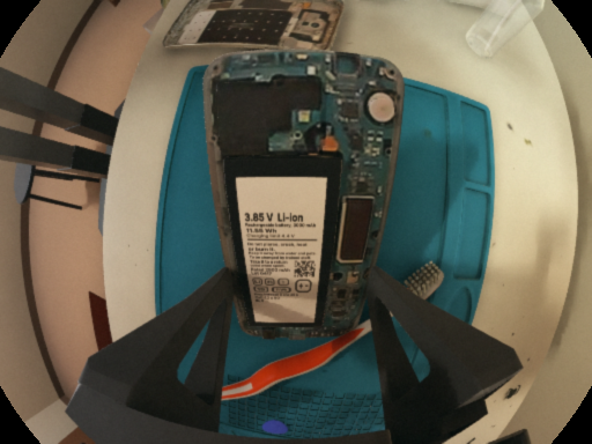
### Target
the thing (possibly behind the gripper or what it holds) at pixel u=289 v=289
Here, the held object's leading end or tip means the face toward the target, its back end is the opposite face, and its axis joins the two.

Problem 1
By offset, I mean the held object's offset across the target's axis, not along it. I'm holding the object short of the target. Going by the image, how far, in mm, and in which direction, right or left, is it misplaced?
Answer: 9.3 mm, right
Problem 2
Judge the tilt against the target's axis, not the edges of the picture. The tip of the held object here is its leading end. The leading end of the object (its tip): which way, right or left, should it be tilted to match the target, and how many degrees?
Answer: Right, 4.5°
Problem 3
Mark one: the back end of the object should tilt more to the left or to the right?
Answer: left
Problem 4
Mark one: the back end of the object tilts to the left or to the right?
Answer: right
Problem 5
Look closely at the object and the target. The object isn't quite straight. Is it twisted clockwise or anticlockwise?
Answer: anticlockwise
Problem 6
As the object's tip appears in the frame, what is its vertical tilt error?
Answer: Tip tilted up
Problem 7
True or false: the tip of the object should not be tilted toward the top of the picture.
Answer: True
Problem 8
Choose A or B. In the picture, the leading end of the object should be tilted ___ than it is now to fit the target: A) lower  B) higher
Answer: A
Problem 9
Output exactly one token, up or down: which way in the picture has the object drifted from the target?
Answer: up
